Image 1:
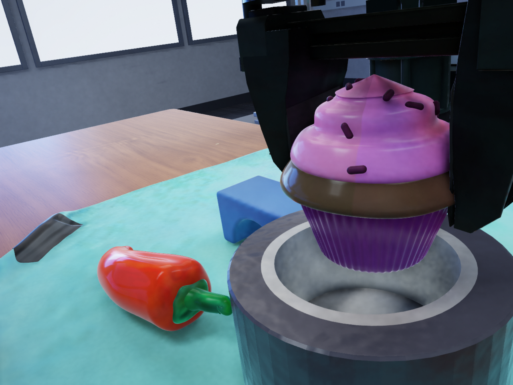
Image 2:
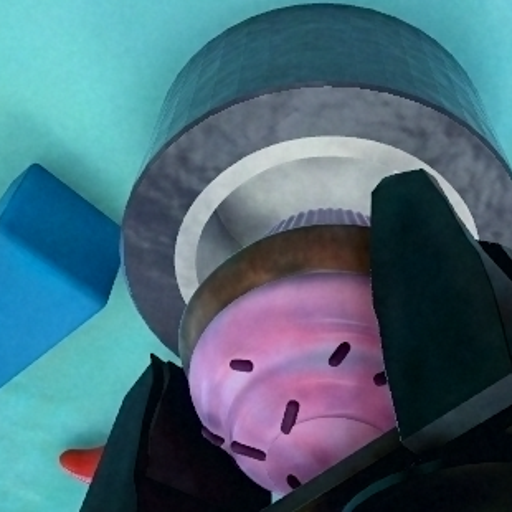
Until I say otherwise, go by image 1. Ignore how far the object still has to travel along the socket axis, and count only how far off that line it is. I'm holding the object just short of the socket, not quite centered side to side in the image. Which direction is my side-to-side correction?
Leftward.
